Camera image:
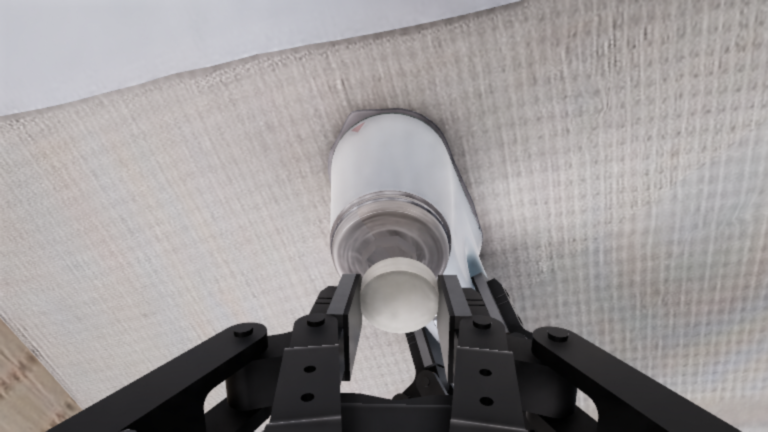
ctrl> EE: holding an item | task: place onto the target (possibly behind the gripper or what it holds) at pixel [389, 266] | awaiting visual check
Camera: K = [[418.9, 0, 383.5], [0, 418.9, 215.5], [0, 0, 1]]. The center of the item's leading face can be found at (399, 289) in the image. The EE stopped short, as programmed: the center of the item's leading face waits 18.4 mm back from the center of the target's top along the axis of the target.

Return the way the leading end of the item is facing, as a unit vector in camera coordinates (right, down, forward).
[0.03, -0.48, 0.88]

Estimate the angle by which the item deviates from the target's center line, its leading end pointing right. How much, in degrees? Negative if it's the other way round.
0

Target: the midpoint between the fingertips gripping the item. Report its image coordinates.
(399, 305)

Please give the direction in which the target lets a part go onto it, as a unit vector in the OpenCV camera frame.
[0.03, -0.49, 0.87]

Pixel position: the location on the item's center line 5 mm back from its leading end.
(399, 298)

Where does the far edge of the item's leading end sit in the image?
(398, 319)

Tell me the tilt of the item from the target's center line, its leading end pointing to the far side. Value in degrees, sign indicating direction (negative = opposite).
1

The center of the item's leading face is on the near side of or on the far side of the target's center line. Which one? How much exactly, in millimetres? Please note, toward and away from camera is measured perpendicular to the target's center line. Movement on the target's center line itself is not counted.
near side, 2.4 mm

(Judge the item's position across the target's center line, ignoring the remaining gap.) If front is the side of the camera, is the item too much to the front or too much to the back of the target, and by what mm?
Too much to the front, 2.4 mm.
